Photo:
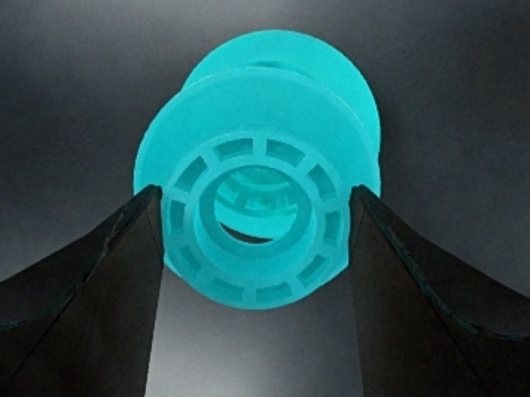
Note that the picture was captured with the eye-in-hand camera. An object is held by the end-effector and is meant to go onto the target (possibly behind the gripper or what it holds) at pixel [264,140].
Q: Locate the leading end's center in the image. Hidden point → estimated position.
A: (256, 189)
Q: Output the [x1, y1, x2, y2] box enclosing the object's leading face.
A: [135, 66, 379, 300]
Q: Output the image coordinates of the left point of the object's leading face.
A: (134, 191)
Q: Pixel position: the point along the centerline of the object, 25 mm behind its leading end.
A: (254, 223)
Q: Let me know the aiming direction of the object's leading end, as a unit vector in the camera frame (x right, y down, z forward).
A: [0.02, -0.31, 0.95]
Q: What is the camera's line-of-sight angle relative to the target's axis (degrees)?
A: 8°
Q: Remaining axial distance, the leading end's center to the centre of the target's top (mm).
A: Can't tell exactly when looking along the axis: probably 0 to 13 mm. A side view would help.
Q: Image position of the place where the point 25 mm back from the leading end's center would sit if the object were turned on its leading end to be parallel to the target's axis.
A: (241, 204)
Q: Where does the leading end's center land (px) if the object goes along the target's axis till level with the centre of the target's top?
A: (260, 186)
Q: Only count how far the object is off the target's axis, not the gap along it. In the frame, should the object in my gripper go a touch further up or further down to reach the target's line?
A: up
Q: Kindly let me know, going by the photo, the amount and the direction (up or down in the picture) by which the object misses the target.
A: Down, 12 mm
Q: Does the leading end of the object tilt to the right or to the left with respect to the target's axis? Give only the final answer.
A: Left
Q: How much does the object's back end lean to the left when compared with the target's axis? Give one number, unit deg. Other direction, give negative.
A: -6
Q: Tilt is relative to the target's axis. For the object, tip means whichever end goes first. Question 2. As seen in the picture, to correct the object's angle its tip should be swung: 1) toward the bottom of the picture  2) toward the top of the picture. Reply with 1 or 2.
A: 1
